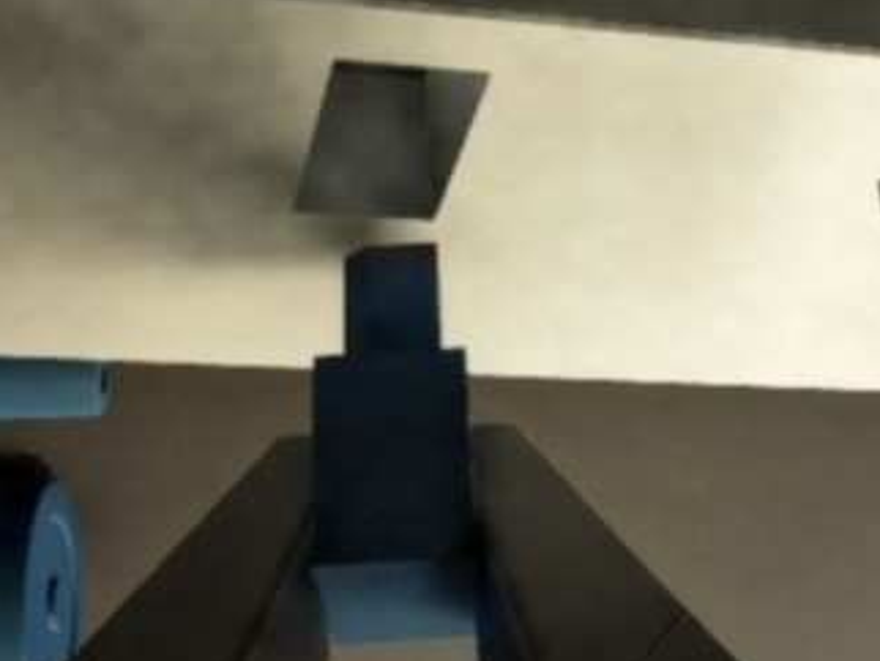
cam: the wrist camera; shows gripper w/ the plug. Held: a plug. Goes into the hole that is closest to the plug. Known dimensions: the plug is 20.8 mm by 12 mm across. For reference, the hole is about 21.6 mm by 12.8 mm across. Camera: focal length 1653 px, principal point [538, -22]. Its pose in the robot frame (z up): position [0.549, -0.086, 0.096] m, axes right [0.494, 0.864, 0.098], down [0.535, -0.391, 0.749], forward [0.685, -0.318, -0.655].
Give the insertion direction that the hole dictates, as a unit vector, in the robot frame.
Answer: [0.00, 0.00, -1.00]
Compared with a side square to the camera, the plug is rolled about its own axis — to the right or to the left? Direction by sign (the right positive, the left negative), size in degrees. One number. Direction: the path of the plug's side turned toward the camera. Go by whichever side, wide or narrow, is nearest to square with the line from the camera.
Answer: -3
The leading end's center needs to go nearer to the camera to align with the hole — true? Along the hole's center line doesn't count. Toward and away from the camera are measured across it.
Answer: yes
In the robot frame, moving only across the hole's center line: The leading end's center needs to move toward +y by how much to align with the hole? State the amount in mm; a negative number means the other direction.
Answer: 6.7
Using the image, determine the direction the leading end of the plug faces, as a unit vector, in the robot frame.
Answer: [-0.06, 0.06, -1.00]
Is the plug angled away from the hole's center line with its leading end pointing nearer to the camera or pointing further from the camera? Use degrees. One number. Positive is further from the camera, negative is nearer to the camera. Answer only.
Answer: -5
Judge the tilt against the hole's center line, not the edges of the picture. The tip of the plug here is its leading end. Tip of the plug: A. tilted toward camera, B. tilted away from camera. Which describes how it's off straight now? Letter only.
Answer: A
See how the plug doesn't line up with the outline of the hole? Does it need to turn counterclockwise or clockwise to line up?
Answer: clockwise
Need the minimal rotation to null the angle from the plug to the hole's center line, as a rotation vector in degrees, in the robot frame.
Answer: [-4, -3, 0]
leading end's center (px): [395, 288]
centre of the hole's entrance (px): [387, 145]
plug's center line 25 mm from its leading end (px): [400, 579]
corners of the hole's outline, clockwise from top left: [333, 58], [491, 72], [434, 220], [291, 211]
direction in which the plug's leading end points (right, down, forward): [-0.07, -0.80, 0.59]
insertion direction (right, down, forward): [-0.10, -0.75, 0.66]
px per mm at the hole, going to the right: 12.0
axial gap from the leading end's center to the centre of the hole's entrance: 6.2 mm
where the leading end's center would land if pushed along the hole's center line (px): [392, 228]
